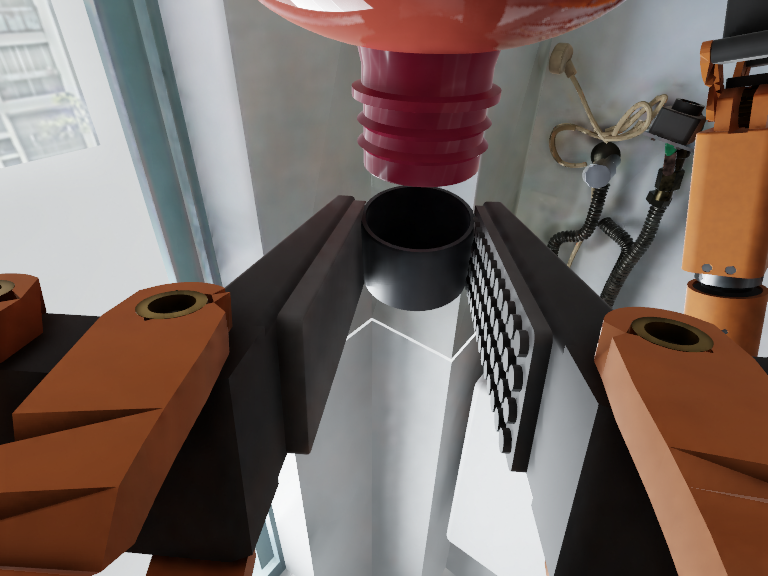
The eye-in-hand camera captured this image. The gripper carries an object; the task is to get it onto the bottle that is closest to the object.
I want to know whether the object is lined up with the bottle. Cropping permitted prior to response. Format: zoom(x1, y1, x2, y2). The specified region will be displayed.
zoom(290, 60, 560, 330)
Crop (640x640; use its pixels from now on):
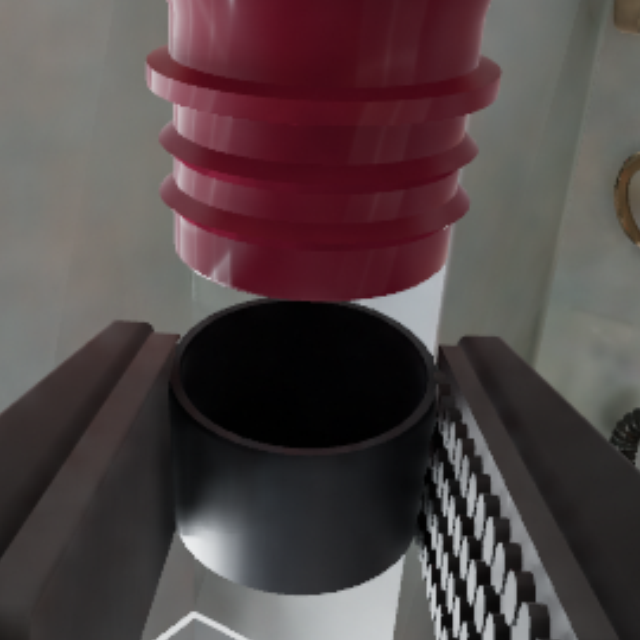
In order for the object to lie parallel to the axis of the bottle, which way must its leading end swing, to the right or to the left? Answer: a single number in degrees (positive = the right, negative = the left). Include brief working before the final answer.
Leading end at [303, 368]
10 mm back along its center line: [297, 449]
If it were straight, that would be at [297, 459]
The difference has a component of 0.0 px to the left
At about 9.98 px/mm, that's 0.0 / 9.98 = 0.0 mm
Its back end leans asin(0.0 / 10) = 0° that way
Answer: 0
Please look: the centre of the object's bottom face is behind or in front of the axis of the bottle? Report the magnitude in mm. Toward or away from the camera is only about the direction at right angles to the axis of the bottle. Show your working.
Leading end at [303, 368], bottle at [310, 252]
Gap along the axis ≈ 13.7 mm
Pushed straight on, it lands at [312, 224]
Its miss has a component of 27.8 px away from the viewer
Scale that way ≈ 3.95 px/mm
Offset = 27.8 / 3.95 = 7.0 mm
Answer: behind, 7.0 mm
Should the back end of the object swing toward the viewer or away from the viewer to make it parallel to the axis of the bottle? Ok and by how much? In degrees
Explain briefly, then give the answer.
Leading end at [303, 368]
10 mm back along its center line: [297, 449]
If it were straight, that would be at [297, 459]
The difference has a component of 8.9 px away from the viewer
At about 4.99 px/mm, that's 8.9 / 4.99 = 1.8 mm
Its back end leans asin(1.8 / 10) = 10° that way, so its leading end points toward the viewer
Answer: toward, 10°
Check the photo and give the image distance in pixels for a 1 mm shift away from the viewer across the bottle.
4.2
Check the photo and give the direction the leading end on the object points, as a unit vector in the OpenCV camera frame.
[0.00, -0.71, -0.71]
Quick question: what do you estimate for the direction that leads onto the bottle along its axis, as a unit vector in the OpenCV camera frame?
[0.02, -0.82, -0.57]
